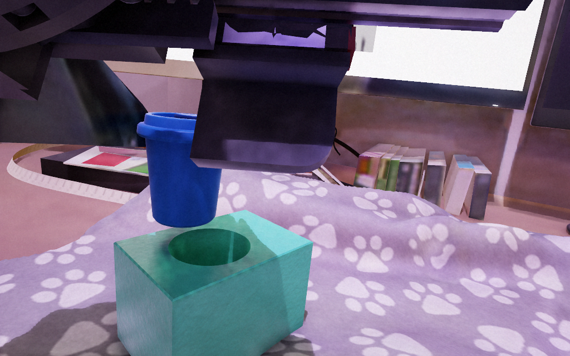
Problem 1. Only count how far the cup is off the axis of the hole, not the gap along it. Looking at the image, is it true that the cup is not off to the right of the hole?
Yes
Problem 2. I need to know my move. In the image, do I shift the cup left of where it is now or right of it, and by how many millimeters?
Right of it, 11 mm
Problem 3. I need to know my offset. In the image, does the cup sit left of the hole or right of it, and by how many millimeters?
Left of it, 11 mm
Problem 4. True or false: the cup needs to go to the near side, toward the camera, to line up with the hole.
True
